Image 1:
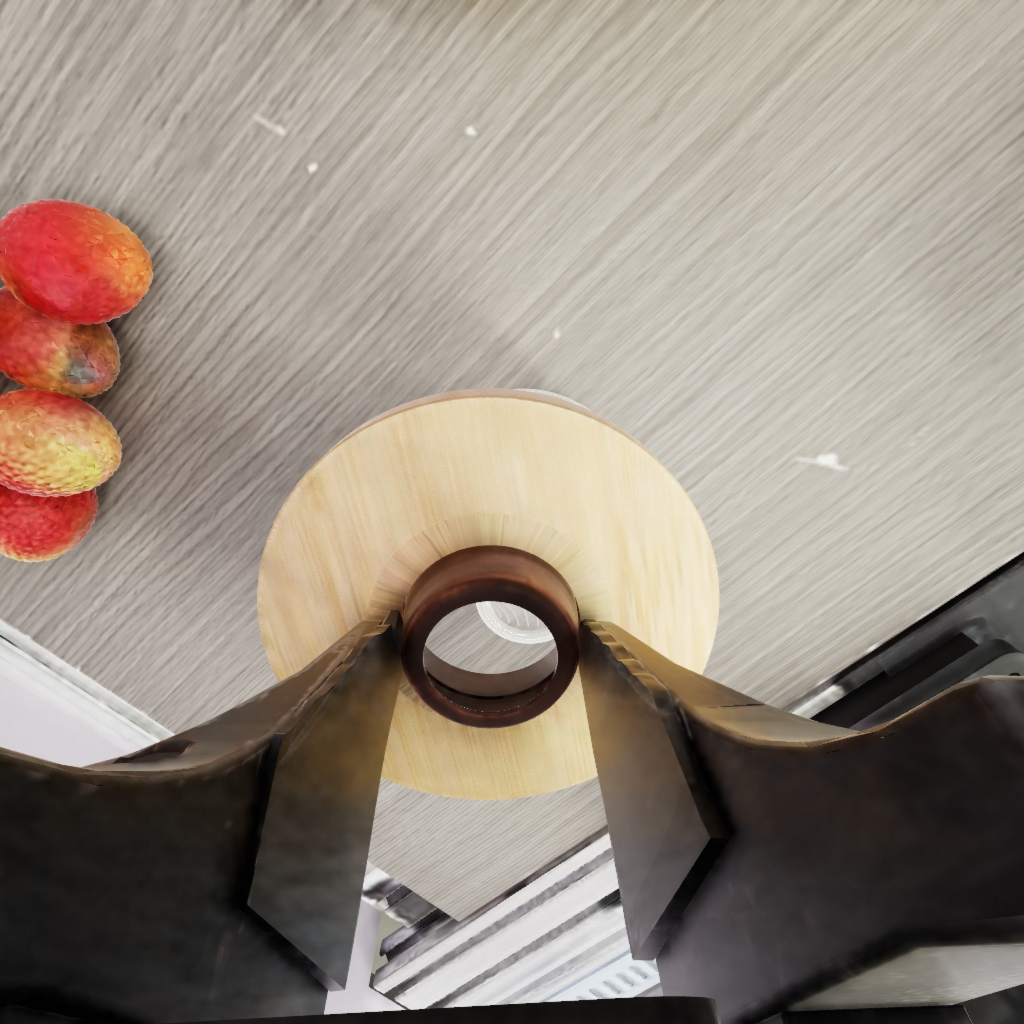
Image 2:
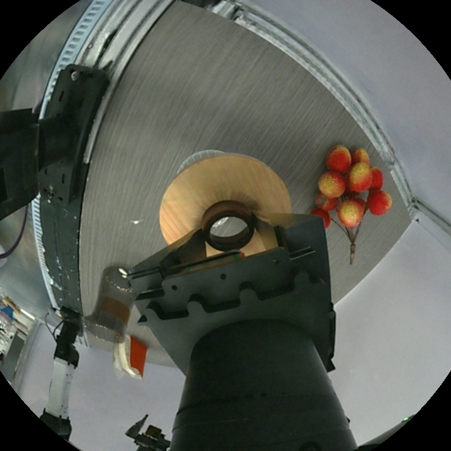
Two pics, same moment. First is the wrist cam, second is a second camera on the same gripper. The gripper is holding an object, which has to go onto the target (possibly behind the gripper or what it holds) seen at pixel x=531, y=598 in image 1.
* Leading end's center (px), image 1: (491, 603)
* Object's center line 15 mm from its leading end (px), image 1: (491, 632)
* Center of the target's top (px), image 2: (212, 212)
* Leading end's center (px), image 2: (226, 216)
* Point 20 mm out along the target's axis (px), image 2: (213, 223)
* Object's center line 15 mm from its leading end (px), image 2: (227, 225)
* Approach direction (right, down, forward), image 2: [-0.10, -0.53, 0.84]
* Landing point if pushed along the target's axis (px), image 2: (225, 212)
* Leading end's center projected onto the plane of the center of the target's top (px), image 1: (491, 588)
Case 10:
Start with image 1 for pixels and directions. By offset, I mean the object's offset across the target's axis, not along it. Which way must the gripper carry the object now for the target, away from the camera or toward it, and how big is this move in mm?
Away from the camera, 4.1 mm.
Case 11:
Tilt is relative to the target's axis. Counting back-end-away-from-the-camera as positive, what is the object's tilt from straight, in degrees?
-1.5 degrees
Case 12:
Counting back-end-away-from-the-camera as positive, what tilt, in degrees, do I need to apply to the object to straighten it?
1.5 degrees
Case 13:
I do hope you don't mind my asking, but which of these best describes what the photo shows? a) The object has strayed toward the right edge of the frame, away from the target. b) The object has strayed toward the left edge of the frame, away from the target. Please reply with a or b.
b
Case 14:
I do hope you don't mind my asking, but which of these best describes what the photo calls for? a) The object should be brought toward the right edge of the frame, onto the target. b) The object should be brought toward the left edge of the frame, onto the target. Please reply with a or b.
a
